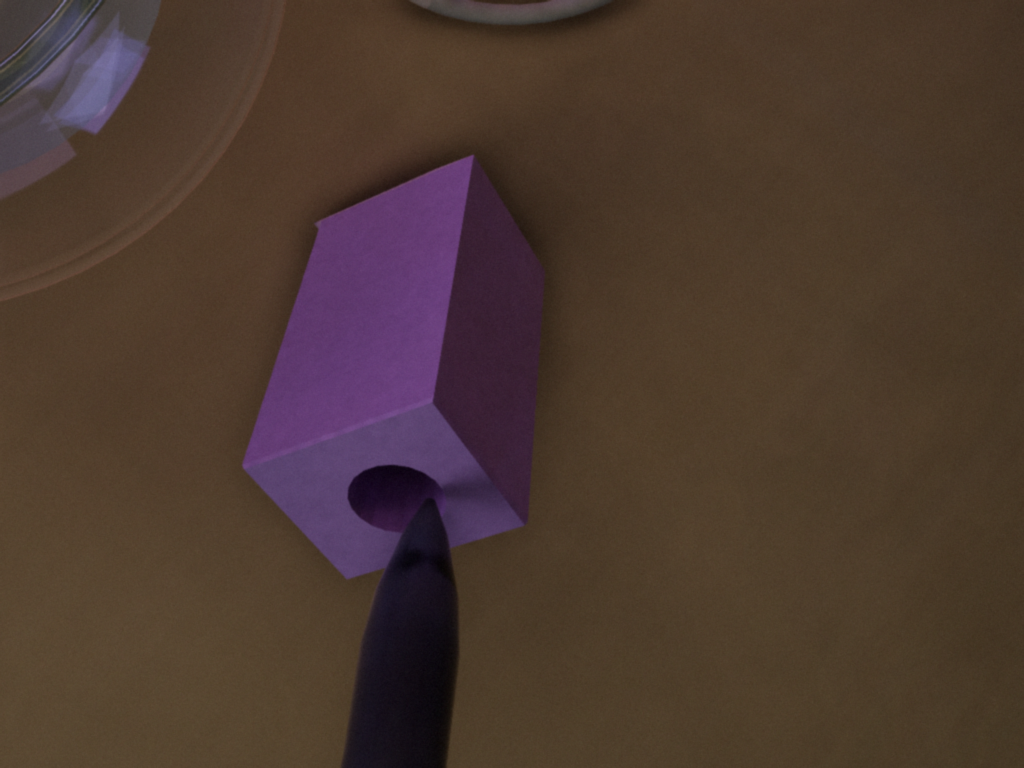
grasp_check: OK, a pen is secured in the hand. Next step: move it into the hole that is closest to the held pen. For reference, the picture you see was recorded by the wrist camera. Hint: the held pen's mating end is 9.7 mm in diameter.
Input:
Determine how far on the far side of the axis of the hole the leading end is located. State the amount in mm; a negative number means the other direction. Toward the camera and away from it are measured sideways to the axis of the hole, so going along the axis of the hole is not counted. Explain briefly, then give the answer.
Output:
Leading end at x=429, y=502, hole at x=397, y=499
Gap along the axis ≈ 1.7 mm
Pushed straight in, it lands at x=431, y=491
Its miss has a component of 13.2 px to the near side
Scale that way ≈ 5.87 px/mm
Offset = 13.2 / 5.87 = 2.2 mm
Final answer: -2.2
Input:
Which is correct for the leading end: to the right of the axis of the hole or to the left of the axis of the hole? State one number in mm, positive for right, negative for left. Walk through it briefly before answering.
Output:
Leading end at x=429, y=502, hole at x=397, y=499
Gap along the axis ≈ 1.7 mm
Pushed straight in, it lands at x=431, y=491
Its miss has a component of 32.8 px right
Scale that way ≈ 8.74 px/mm
Offset = 32.8 / 8.74 = 3.8 mm
Final answer: +3.8
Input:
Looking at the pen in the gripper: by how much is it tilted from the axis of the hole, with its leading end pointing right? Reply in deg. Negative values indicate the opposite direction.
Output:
-1
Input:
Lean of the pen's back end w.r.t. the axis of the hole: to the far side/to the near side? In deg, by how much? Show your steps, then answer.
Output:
If it were straight, the pen would be seen about 48° from end-on
It's seen about 40° from end-on
Its back end leans 48 - 40 = 8° to the near side, so its leading end points to the far side
Final answer: 8° to the near side
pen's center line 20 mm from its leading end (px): x=412, y=632
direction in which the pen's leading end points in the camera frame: [0.03, -0.56, 0.83]
